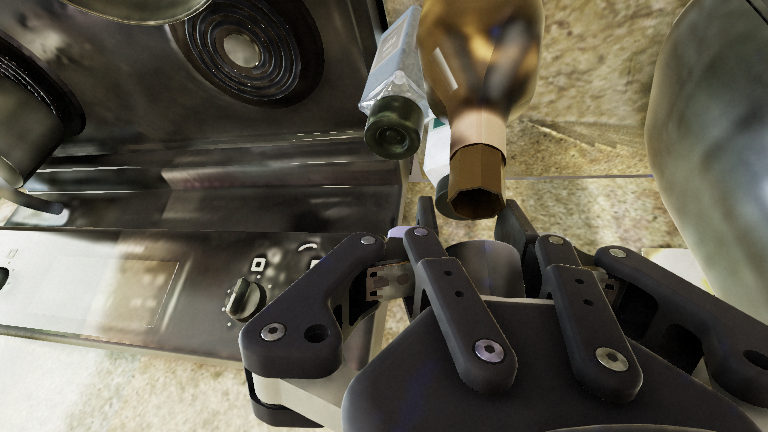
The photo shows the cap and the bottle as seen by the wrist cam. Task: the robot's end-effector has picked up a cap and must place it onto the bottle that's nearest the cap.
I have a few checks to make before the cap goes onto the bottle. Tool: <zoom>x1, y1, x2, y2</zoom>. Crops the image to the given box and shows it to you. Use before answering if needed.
<zoom>390, 130, 580, 320</zoom>
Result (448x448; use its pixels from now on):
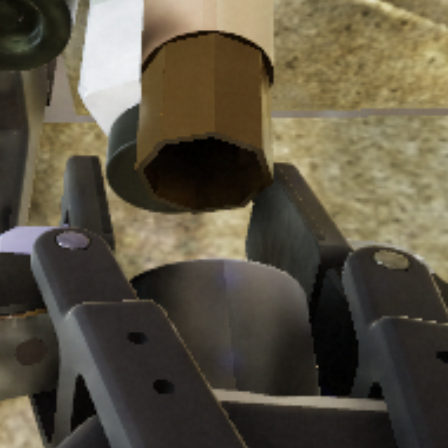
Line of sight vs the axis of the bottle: 52 degrees
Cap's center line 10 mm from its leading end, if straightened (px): [205, 352]
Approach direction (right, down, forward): [0.16, -0.81, 0.57]
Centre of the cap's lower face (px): [206, 297]
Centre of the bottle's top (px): [203, 175]
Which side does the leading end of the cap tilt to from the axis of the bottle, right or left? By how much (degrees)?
5 degrees left
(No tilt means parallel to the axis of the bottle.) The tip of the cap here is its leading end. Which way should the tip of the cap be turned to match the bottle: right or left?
Right
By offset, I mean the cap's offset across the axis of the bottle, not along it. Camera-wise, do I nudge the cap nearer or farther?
farther
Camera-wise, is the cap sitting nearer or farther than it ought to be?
nearer
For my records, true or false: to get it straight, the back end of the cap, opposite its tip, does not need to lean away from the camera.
True
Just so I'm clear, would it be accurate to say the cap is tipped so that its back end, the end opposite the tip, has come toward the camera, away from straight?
No
